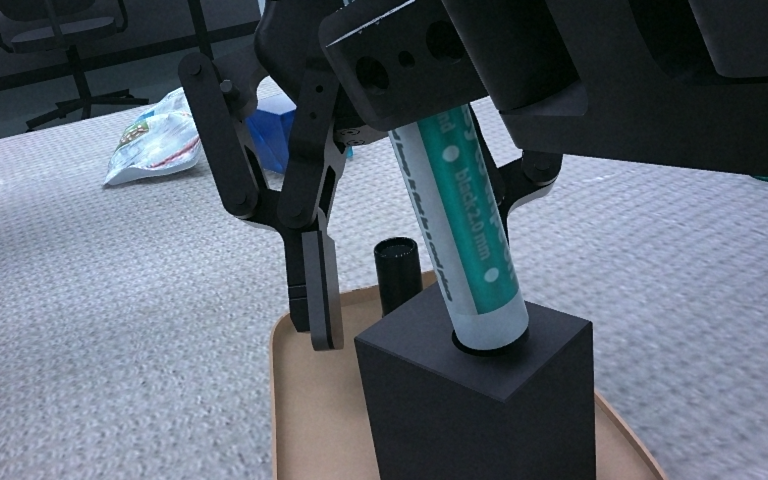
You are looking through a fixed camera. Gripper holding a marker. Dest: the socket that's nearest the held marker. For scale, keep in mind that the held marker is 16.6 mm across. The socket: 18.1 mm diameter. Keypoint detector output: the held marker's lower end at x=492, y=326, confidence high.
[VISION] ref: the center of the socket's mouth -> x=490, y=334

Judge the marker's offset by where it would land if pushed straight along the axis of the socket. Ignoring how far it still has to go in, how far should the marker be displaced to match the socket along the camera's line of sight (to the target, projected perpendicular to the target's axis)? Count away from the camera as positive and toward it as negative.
+4.4 mm
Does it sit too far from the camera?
No.
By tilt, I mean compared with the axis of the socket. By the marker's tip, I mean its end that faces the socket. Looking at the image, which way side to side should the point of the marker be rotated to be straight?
Left
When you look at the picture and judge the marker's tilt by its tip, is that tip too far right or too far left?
The tip is too far right.
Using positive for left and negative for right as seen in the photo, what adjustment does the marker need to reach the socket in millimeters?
+0.7 mm
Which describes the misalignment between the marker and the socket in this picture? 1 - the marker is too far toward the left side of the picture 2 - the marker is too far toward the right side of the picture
2
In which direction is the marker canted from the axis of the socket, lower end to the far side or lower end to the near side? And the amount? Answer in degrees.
Far side, 4 degrees
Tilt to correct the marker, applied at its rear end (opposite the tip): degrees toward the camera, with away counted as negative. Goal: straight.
-4°
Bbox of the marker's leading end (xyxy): [456, 303, 529, 351]
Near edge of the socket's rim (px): x=492, y=356
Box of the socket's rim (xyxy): [451, 313, 529, 356]
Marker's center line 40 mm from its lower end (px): x=444, y=171
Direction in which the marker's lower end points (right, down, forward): [0.31, 0.83, 0.46]
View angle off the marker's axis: 54 degrees
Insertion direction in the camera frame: [0.14, 0.89, 0.43]
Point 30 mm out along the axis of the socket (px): x=479, y=218
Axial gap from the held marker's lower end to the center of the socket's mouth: 4.9 mm
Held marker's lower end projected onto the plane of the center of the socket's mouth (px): x=494, y=344
